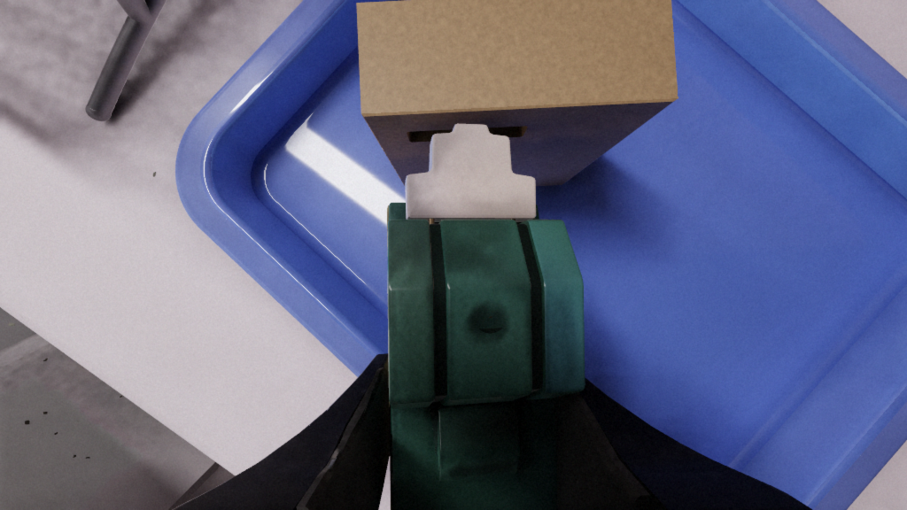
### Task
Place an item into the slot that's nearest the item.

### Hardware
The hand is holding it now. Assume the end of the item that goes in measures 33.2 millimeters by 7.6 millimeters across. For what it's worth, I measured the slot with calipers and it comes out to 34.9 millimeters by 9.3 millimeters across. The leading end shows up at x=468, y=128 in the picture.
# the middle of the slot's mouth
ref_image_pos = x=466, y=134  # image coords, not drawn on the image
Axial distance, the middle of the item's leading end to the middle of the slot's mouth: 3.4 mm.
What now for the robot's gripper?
Twist the item 8.3 degrees counterclockwise, as seen from its back end. Shift the item 0.6 mm left and 14.2 mm away from the camera. Then slide it straight in.
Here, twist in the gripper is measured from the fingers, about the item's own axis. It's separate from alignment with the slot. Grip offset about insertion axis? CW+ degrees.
+8.4°
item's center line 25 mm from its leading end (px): x=470, y=223
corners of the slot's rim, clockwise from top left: x=406, y=131, x=528, y=125, x=522, y=136, x=410, y=142
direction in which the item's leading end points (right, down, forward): [-0.02, -1.00, 0.04]
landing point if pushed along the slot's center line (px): x=468, y=115
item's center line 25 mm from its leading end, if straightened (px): x=473, y=223
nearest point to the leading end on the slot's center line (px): x=467, y=145
